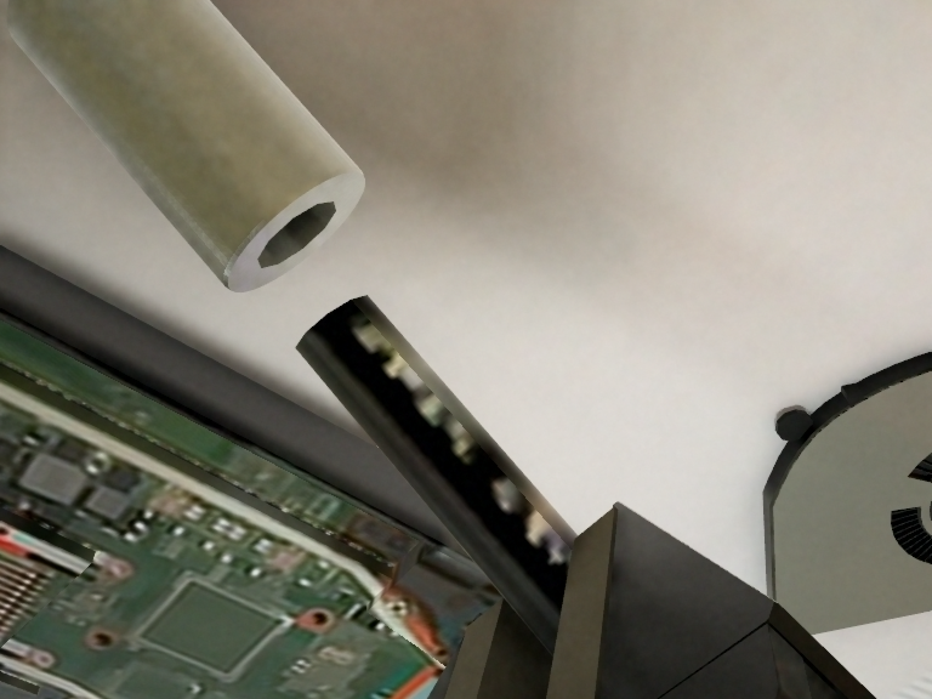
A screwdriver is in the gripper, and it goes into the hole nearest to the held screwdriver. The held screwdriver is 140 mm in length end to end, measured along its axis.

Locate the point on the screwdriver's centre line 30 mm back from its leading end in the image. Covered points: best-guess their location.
(510, 529)

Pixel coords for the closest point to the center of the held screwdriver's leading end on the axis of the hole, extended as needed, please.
(359, 304)

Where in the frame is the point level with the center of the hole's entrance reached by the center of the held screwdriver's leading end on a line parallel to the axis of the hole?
(269, 249)

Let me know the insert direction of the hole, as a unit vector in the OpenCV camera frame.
[-0.66, -0.75, 0.10]

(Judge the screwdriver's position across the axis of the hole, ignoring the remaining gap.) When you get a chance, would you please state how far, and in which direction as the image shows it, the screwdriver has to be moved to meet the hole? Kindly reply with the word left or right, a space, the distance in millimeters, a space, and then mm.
right 3.6 mm

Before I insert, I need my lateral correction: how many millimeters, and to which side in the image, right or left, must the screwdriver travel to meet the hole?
3.6 mm, right

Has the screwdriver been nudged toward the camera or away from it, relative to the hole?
Toward it

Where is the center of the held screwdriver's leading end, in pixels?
(332, 321)

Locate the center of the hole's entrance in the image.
(298, 233)

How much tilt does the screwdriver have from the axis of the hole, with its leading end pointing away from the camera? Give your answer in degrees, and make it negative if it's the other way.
-1

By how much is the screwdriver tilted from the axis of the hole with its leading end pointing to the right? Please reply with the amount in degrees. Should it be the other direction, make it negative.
0
